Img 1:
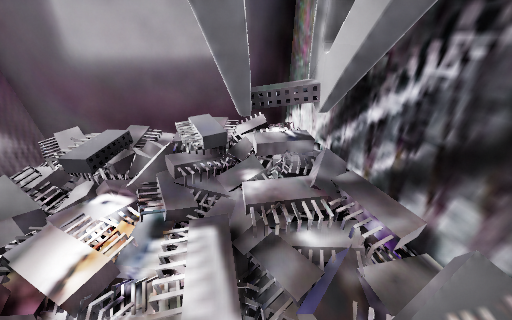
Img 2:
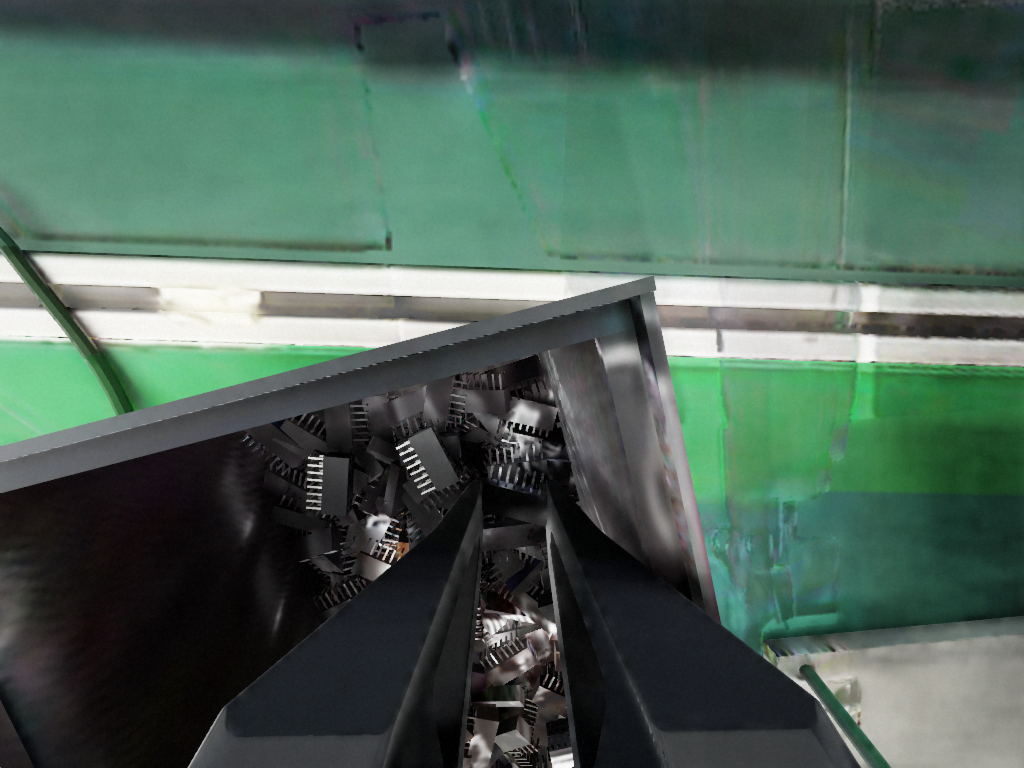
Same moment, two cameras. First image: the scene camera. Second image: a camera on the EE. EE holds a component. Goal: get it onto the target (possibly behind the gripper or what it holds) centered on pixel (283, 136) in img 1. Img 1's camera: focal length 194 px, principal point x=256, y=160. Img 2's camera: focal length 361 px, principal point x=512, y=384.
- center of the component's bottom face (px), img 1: x=284, y=99
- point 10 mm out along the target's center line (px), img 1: x=285, y=108
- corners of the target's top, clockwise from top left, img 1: x=252, y=132, x=306, y=129, x=315, y=139, x=256, y=143
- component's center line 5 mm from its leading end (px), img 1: x=283, y=83
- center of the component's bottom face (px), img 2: x=518, y=489
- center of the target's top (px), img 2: x=518, y=474
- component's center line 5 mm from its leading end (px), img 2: x=516, y=496
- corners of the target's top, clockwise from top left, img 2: x=486, y=466, x=546, y=459, x=549, y=483, x=489, y=490
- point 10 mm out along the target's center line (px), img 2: x=519, y=486
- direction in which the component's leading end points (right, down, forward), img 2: [0.13, -0.08, 0.99]
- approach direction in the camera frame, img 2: [-0.03, -0.12, 0.99]
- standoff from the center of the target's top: 12.9 mm
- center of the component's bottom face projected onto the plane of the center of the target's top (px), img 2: x=516, y=474
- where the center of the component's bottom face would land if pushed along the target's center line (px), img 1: x=281, y=136

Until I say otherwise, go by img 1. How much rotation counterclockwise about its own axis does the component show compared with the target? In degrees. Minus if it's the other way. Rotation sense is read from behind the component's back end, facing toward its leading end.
-18

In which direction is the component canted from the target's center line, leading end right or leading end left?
right

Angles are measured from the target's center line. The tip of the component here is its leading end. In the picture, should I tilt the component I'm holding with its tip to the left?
Yes

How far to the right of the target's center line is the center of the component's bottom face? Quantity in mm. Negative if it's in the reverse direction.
-0.5

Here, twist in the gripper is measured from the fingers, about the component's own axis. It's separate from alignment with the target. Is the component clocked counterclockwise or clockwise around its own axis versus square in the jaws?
clockwise
